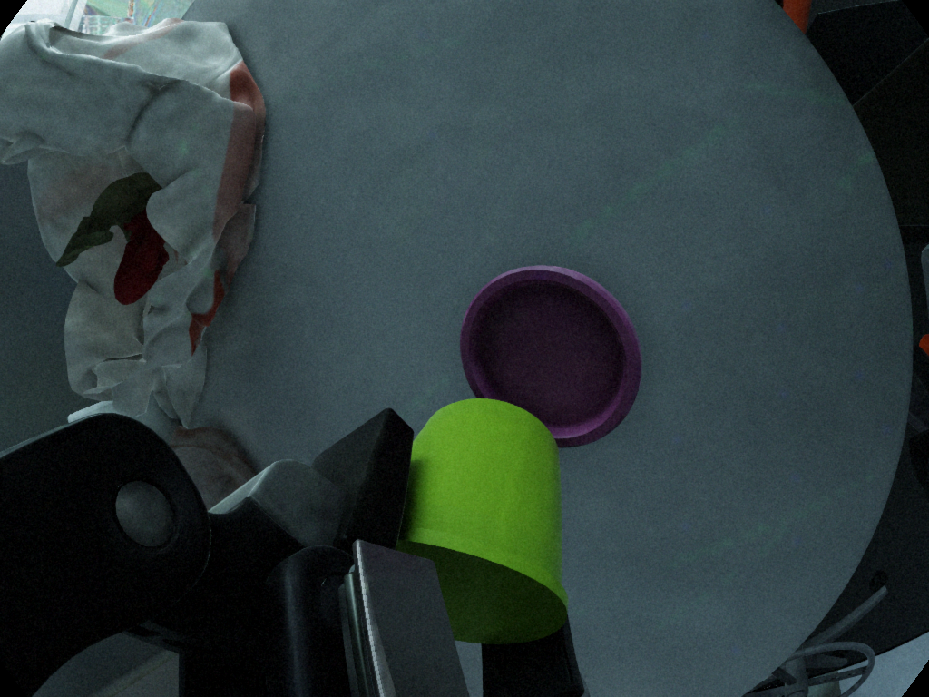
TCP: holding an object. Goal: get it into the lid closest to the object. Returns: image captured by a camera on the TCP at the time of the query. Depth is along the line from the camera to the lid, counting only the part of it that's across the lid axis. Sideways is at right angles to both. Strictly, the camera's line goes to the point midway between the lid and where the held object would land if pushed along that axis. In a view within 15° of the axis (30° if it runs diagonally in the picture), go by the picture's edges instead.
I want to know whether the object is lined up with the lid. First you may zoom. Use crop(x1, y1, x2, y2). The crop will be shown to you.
crop(160, 130, 620, 590)
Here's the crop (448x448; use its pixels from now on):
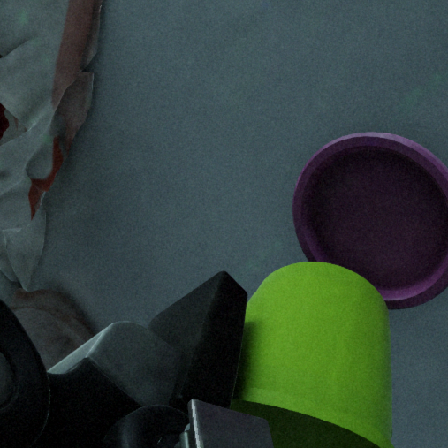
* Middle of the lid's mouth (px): x=373, y=226
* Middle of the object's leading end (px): x=322, y=312
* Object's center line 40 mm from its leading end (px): x=292, y=438
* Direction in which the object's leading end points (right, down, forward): [0.20, -0.47, 0.86]
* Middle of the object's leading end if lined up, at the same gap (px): x=363, y=235
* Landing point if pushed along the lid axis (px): x=334, y=299
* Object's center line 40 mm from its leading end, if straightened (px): x=236, y=398

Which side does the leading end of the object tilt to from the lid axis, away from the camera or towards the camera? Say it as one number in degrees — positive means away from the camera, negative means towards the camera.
0

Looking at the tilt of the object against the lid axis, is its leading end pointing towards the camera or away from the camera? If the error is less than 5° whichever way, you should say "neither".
neither

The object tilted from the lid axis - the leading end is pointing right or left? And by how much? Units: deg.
Left, 21°

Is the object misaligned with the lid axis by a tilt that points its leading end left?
Yes

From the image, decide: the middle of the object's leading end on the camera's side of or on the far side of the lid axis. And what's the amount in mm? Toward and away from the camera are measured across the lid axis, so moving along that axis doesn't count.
Far side, 26 mm
